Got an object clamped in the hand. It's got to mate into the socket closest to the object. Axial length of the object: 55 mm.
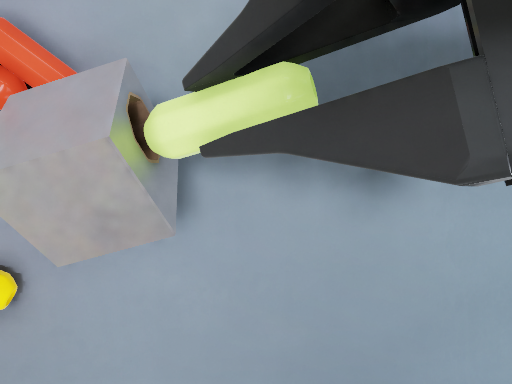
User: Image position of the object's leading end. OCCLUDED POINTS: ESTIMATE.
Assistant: (153, 137)
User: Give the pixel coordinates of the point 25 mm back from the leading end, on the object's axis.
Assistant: (221, 115)
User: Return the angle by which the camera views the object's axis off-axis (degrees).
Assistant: 62
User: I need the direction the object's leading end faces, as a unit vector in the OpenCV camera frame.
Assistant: [-0.93, 0.23, 0.29]
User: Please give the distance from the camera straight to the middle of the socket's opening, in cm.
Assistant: 14.1 cm
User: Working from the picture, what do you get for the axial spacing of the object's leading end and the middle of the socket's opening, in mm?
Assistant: 1
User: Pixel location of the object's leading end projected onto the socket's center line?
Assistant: (148, 127)
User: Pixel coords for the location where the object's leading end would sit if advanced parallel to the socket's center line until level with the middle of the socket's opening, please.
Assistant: (149, 138)
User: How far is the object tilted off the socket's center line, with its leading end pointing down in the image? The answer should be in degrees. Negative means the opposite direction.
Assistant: 1
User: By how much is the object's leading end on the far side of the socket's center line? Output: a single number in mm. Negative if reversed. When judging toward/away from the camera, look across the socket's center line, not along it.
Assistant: 1
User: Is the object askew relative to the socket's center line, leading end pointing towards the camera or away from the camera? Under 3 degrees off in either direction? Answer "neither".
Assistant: away
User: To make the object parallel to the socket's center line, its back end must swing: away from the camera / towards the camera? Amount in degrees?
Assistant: 10 degrees away
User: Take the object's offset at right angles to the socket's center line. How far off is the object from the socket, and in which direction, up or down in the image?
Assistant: 4 mm down
